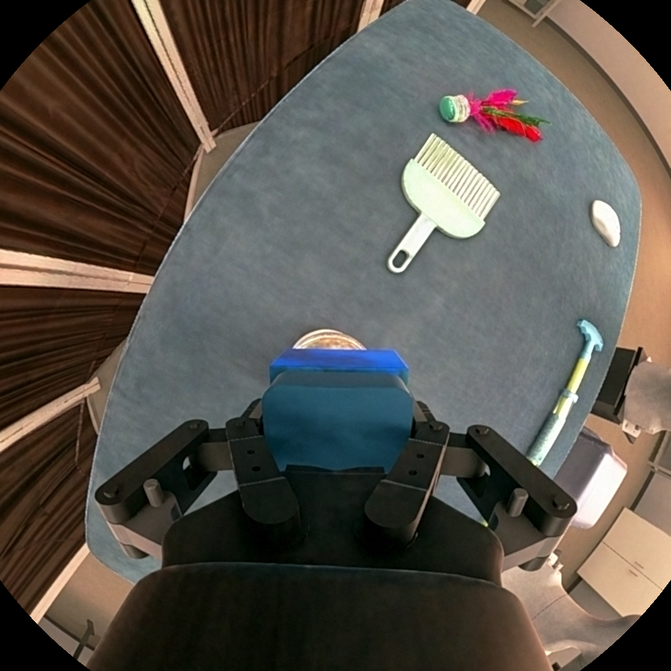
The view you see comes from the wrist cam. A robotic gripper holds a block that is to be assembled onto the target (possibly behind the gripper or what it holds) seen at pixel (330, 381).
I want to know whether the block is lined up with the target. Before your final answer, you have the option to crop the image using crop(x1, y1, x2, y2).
crop(210, 250, 420, 460)
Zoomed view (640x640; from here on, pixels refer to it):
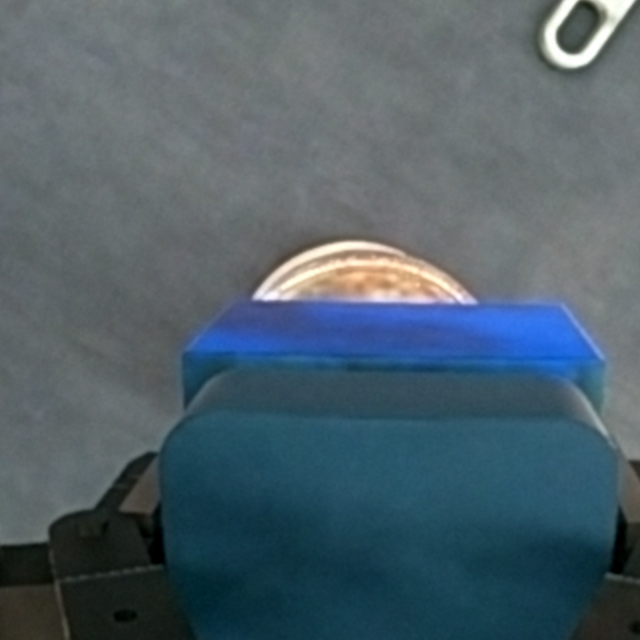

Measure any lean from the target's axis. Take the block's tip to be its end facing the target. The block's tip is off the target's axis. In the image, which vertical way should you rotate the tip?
Down

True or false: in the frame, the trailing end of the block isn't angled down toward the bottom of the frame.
False

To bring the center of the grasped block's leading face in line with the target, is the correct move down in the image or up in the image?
Down

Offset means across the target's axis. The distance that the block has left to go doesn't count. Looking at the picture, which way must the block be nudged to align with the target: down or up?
Down

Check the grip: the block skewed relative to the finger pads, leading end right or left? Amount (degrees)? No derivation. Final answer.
0 degrees
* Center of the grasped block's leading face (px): (395, 459)
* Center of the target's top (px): (367, 400)
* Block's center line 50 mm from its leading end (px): (387, 594)
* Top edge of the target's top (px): (366, 252)
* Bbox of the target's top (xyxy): [219, 252, 510, 535]
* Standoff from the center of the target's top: 76.6 mm
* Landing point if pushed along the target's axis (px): (362, 371)
